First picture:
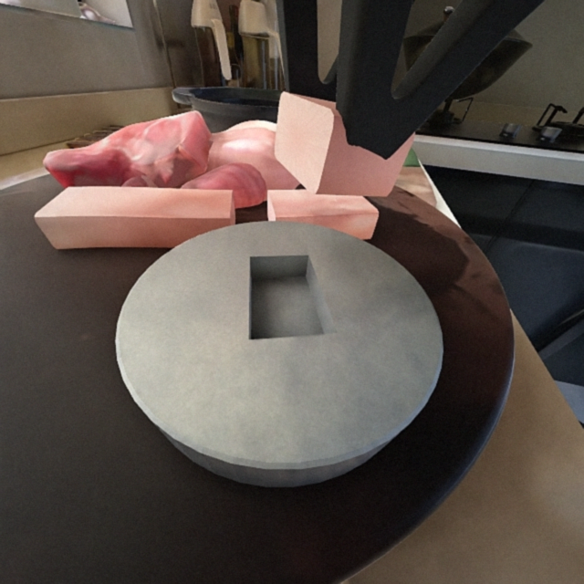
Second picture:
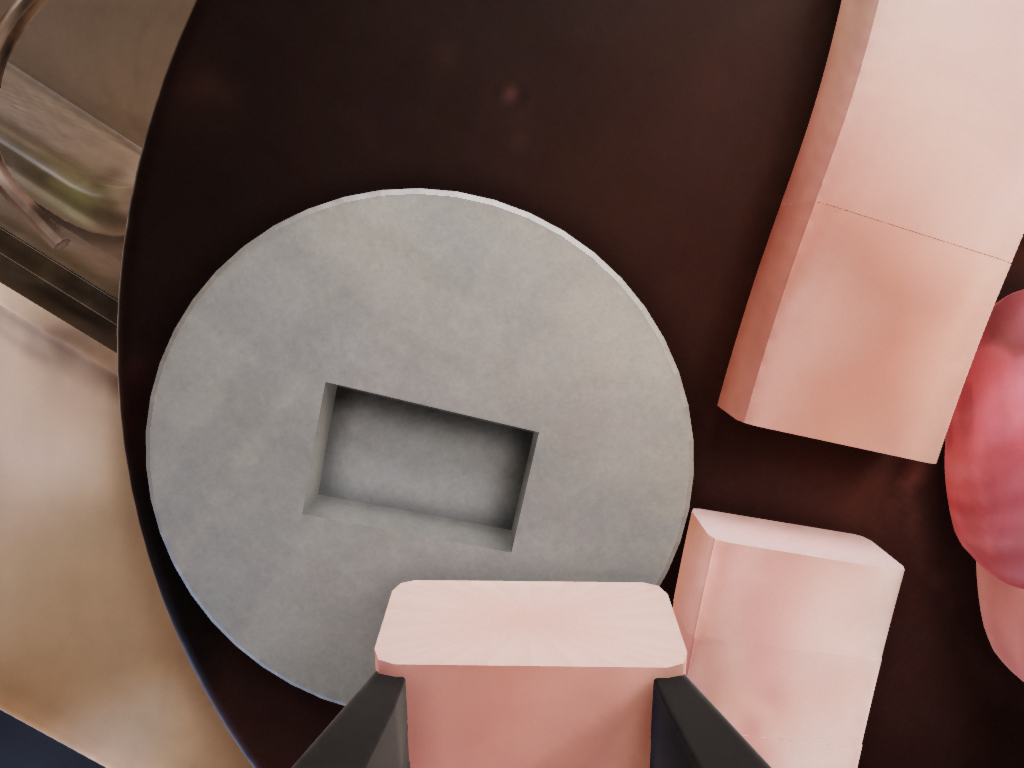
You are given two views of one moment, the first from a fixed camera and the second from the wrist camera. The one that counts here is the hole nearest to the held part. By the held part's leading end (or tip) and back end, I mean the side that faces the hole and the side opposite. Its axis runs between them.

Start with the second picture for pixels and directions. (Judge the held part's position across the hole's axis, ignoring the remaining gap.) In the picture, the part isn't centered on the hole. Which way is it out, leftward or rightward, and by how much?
Rightward, 22 mm
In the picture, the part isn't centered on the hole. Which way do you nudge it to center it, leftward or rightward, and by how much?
Leftward, 22 mm
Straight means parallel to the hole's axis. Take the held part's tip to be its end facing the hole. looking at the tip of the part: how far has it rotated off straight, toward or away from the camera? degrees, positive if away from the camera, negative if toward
-6.5°
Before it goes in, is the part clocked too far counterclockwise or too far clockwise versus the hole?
counterclockwise
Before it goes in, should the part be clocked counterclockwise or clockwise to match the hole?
clockwise
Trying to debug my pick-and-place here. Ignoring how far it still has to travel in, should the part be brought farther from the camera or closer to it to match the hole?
Closer
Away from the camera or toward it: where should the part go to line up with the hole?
Toward it
